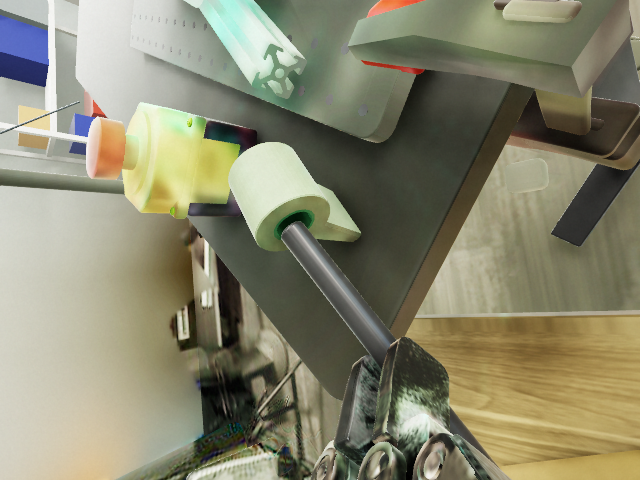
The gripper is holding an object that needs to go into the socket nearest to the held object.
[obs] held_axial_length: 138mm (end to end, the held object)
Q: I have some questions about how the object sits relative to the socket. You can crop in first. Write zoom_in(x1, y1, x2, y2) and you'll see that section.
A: zoom_in(220, 190, 360, 330)
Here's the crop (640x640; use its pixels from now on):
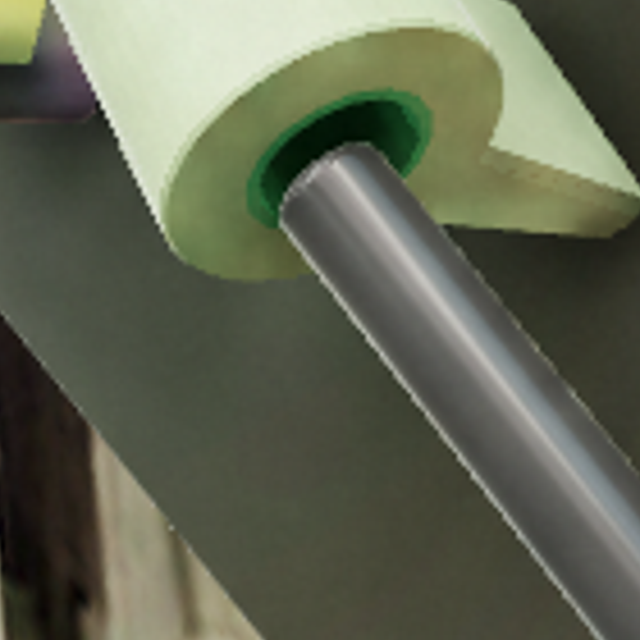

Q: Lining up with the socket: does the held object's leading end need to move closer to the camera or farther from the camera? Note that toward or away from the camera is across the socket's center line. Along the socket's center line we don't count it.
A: farther

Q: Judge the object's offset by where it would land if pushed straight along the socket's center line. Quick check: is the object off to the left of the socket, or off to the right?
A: It's off to the left.

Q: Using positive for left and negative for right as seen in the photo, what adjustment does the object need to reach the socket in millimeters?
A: -2.2 mm

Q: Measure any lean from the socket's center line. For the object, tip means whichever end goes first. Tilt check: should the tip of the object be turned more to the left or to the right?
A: right

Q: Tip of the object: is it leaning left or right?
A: Left.

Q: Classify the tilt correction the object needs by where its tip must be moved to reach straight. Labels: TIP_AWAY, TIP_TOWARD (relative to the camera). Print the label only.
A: TIP_AWAY

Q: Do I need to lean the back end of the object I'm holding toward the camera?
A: Yes.
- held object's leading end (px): (320, 175)
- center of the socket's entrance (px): (341, 162)
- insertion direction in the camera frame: [-0.45, -0.75, 0.48]
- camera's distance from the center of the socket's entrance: 14.2 cm
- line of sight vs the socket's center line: 57°
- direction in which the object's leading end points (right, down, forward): [-0.61, -0.75, 0.25]
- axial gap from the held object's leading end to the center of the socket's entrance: 2.6 mm
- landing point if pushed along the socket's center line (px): (308, 153)
